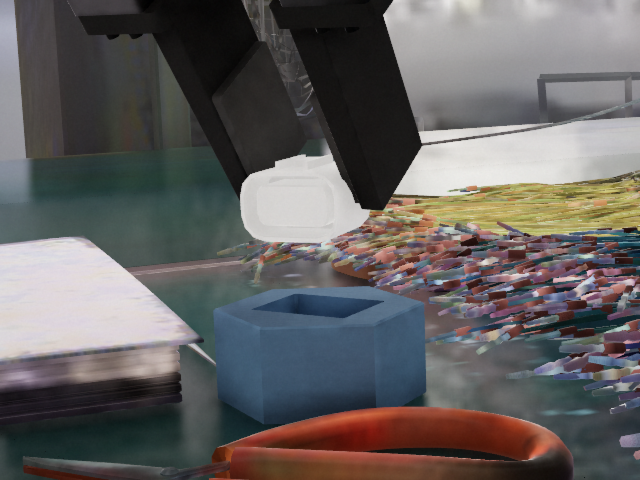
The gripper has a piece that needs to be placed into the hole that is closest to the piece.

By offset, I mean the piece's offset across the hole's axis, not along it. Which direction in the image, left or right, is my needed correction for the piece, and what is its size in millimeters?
Right, 2.1 mm
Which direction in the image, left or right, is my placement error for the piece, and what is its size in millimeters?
Left, 2.1 mm
